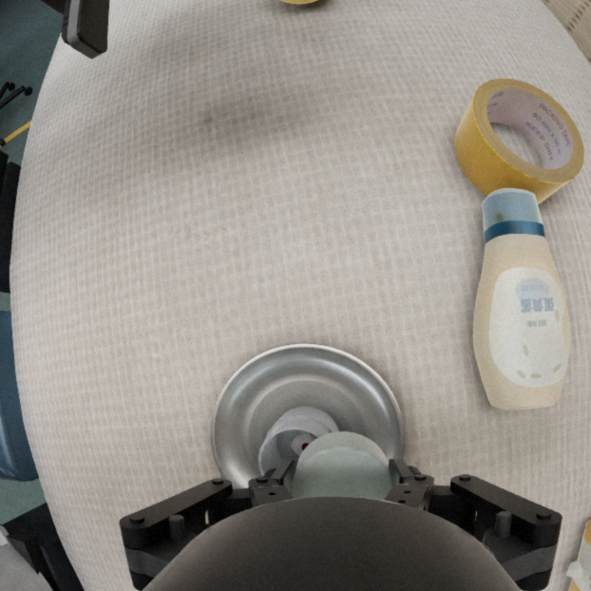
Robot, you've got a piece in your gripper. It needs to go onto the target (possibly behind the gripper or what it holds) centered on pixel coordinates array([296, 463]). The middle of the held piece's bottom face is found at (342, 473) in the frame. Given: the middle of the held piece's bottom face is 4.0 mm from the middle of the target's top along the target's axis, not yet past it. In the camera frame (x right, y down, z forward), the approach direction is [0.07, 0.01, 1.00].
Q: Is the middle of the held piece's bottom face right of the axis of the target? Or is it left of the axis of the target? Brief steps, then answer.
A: Leading end at (342, 473), target at (296, 463)
Gap along the axis ≈ 4.0 mm
Pushed straight on, it lands at (342, 470)
Its miss has a component of 47.1 px right
Scale that way ≈ 1.75 px/mm
Offset = 47.1 / 1.75 = 26.9 mm
So: Right
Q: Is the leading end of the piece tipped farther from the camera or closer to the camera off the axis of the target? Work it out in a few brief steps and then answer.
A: If it were straight, the piece would be seen about 22° from end-on
It's seen about 28° from end-on
Its tail end leans 28 - 22 = 6° farther from the camera, so its leading end points closer to the camera
So: Closer
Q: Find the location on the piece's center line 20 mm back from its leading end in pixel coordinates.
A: (342, 491)
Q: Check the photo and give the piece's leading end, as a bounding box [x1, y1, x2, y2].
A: [296, 431, 388, 510]
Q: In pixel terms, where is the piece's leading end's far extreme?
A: (332, 509)
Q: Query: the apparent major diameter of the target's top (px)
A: 78 px
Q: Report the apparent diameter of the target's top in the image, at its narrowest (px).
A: 70 px
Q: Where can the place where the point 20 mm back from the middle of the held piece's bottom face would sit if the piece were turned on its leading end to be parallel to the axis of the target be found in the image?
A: (341, 487)
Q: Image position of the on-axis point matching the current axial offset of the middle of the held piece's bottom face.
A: (295, 466)
